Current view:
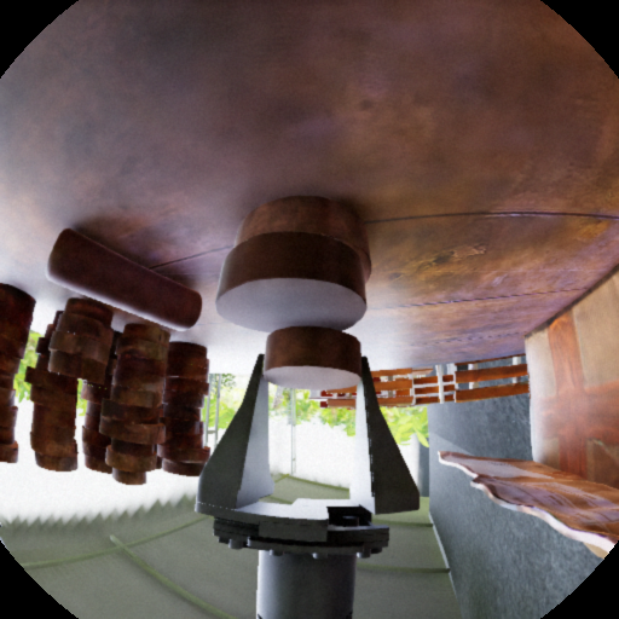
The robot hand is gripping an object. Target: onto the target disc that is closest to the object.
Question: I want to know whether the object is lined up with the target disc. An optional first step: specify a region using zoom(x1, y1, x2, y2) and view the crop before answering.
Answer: zoom(160, 170, 470, 480)
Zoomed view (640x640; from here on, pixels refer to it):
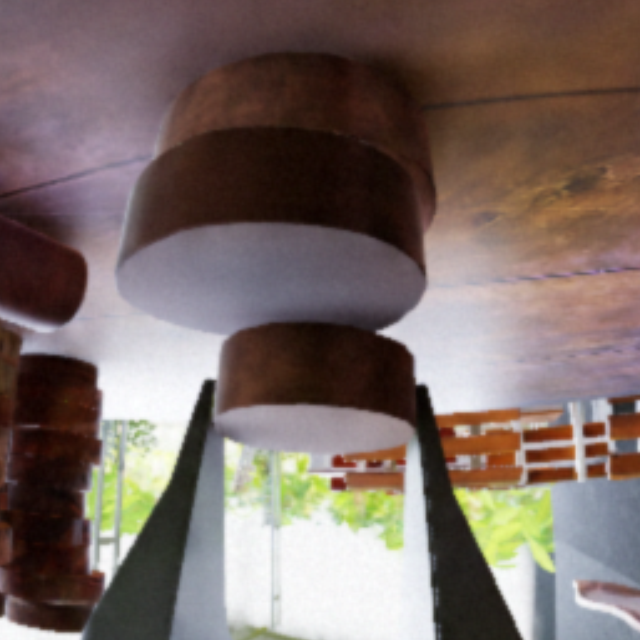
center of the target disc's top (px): x=276, y=299
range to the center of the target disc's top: 11.2 cm

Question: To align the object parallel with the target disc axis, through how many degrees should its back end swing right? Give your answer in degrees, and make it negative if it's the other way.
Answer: 2
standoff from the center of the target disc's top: 5.3 mm
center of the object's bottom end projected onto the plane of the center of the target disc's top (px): x=315, y=345
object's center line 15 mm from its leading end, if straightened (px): x=314, y=421

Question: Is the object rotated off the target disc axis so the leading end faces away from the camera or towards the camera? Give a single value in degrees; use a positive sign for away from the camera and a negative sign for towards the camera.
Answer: 6
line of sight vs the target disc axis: 70°

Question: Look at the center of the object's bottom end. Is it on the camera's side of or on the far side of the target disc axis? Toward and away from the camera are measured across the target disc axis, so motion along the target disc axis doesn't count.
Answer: far side

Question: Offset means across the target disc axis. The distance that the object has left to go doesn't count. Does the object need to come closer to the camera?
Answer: Yes.
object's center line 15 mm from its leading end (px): x=313, y=420
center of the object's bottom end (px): x=315, y=364

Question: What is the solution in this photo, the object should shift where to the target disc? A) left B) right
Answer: A

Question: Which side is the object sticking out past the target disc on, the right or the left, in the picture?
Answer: right
